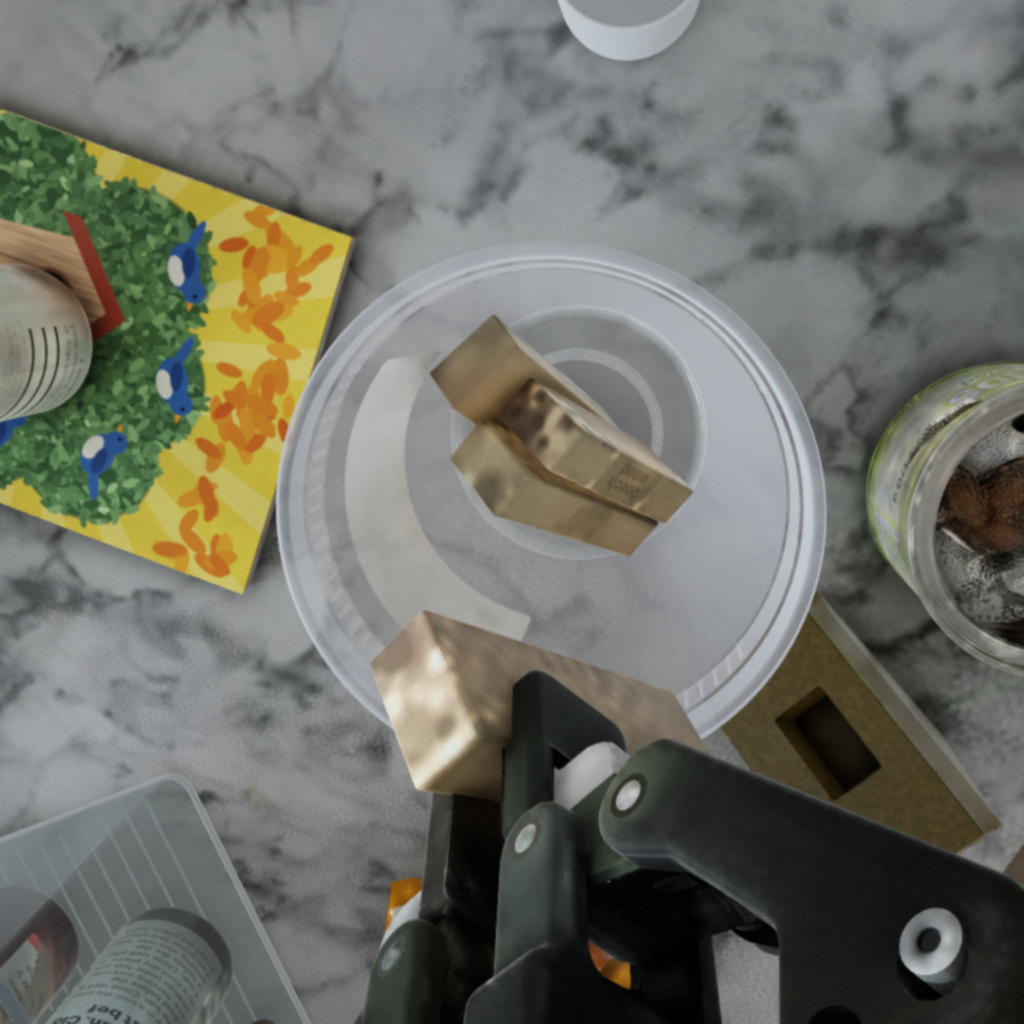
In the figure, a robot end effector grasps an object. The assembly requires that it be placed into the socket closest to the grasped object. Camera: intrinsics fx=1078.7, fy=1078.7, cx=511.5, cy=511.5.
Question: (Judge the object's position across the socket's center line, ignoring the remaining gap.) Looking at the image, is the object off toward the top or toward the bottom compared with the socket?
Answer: It's off toward the bottom of the image.
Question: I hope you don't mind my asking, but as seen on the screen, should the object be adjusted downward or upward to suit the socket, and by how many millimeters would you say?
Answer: Upward, 2.5 mm
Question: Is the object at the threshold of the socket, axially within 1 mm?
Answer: no
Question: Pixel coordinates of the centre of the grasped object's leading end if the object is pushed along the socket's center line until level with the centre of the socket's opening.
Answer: [826, 751]
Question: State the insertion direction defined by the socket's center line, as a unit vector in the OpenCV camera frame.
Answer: [0.53, 0.17, 0.83]
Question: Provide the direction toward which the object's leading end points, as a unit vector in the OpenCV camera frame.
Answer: [0.65, 0.30, 0.70]
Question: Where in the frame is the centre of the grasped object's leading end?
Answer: [676, 760]
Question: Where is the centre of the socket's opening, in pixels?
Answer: [826, 742]
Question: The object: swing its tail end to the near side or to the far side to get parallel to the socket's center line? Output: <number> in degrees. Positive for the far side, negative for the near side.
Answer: -8.4
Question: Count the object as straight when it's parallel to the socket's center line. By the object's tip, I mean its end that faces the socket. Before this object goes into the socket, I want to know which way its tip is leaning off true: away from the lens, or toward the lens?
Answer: Toward the lens
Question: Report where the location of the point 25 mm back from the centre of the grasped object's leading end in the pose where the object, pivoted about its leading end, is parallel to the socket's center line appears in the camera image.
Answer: [621, 763]
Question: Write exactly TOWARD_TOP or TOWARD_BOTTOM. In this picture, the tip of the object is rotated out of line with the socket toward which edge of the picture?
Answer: TOWARD_BOTTOM
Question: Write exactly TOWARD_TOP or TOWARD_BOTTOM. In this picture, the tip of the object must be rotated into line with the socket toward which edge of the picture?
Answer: TOWARD_TOP
